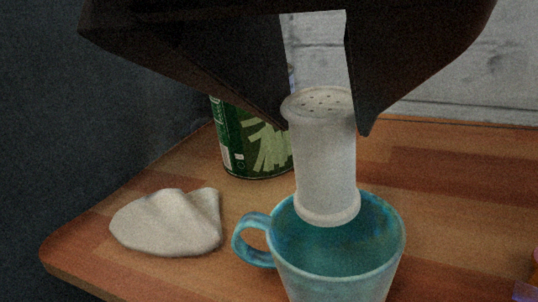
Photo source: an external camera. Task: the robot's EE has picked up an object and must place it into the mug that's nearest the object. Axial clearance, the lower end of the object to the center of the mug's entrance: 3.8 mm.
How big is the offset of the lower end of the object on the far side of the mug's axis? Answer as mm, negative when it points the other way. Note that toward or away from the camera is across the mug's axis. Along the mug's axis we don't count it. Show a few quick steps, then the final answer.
Leading end at [326, 203], mug at [332, 223]
Gap along the axis ≈ 3.8 mm
Pushed straight in, it lands at [327, 210]
Its miss has a component of 13.6 px farther from the camera
Scale that way ≈ 1.49 px/mm
Offset = 13.6 / 1.49 = 9.1 mm
Answer: +9.1
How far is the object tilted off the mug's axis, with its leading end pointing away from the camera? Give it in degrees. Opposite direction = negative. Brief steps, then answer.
Leading end at [326, 203]
50 mm back along its center line: [320, 104]
If it were straight, that would be at [322, 98]
The difference has a component of 4.5 px closer to the camera
At about 0.96 px/mm, that's 4.5 / 0.96 = 4.7 mm
Its back end leans asin(4.7 / 50) = 5° that way, so its leading end points farther from the camera
Answer: +5
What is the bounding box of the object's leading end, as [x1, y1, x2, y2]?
[294, 182, 360, 228]
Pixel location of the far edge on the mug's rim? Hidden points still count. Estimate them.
[331, 186]
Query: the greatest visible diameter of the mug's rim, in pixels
132 px
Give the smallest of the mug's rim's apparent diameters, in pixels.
89 px
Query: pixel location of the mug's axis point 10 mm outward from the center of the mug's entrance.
[332, 205]
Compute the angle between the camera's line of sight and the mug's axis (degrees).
48 deg
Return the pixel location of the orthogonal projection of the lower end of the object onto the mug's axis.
[332, 217]
